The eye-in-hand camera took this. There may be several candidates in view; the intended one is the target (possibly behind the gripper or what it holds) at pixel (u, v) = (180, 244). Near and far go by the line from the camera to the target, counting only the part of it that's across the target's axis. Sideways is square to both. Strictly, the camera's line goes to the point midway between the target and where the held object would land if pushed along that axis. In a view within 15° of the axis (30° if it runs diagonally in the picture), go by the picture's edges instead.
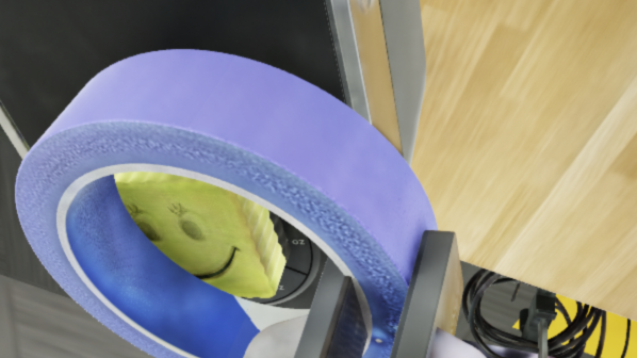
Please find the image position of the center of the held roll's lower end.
(246, 219)
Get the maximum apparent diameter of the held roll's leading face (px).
400 px
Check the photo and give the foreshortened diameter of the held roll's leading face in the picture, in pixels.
246 px
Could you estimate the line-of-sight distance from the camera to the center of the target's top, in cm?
20.6 cm
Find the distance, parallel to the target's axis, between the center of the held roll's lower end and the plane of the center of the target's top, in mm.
8.5 mm
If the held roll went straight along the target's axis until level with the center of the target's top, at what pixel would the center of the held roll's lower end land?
(255, 198)
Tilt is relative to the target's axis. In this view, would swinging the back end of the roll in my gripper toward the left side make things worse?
Yes
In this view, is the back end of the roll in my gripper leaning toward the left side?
Yes
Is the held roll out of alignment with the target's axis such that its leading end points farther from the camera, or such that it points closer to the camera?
Closer
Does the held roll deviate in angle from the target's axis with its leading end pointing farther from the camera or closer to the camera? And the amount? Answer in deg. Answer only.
Closer, 6°
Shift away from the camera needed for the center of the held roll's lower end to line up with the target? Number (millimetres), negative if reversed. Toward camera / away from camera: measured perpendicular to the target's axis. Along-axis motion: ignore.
31.8
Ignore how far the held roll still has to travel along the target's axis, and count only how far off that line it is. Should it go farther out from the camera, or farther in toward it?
Farther out from the camera, 31.8 mm.
